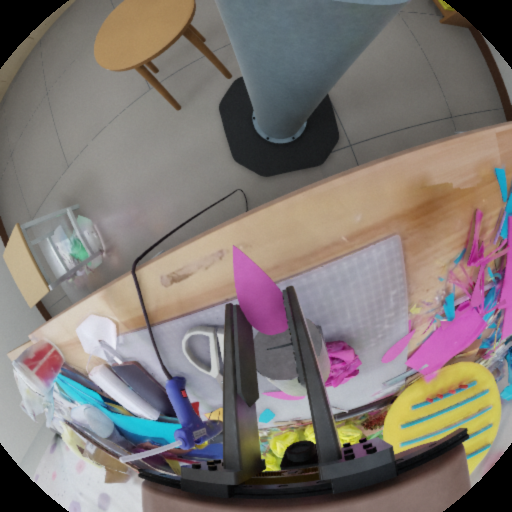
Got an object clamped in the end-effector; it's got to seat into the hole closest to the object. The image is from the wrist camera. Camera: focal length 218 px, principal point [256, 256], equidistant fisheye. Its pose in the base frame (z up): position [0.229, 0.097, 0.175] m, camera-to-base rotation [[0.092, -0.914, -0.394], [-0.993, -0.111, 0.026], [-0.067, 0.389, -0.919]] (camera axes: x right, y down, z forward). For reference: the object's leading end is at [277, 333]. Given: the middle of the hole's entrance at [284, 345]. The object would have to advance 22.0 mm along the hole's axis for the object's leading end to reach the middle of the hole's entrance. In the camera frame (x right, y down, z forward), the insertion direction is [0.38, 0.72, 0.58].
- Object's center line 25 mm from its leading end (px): [263, 305]
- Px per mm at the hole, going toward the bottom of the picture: 1.2
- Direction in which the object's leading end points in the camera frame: [0.38, 0.83, 0.40]
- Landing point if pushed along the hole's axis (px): [287, 347]
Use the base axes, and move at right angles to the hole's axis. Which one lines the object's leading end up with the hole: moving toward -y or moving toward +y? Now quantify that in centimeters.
0.2 cm +y
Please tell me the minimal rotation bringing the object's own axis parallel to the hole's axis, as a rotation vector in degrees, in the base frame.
[6, -11, 0]
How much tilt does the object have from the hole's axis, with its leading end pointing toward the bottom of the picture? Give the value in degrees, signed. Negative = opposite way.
12
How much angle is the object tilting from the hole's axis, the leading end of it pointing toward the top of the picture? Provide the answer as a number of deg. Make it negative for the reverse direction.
-12
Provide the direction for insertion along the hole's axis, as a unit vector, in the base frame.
[-0.85, -0.45, -0.28]
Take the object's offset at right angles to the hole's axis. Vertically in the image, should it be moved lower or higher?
Higher
